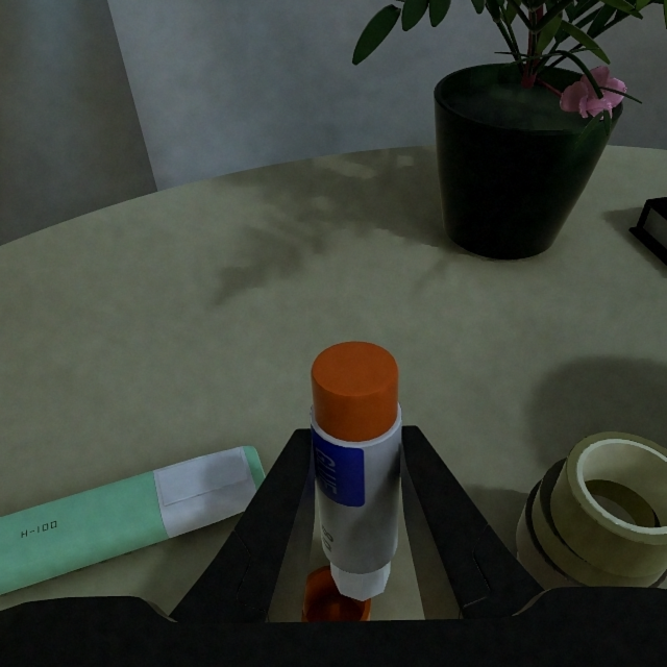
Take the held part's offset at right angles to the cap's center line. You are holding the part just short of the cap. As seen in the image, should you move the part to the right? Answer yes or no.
No
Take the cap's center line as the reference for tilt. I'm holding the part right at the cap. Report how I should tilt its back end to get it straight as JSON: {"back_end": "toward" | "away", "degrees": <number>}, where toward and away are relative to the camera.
{"back_end": "toward", "degrees": 6}
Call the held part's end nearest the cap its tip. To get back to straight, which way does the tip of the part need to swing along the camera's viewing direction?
Away from the camera
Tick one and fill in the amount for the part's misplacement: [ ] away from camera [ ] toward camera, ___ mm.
Away from camera, 6 mm
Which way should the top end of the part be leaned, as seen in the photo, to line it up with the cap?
Right
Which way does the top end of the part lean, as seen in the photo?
Left
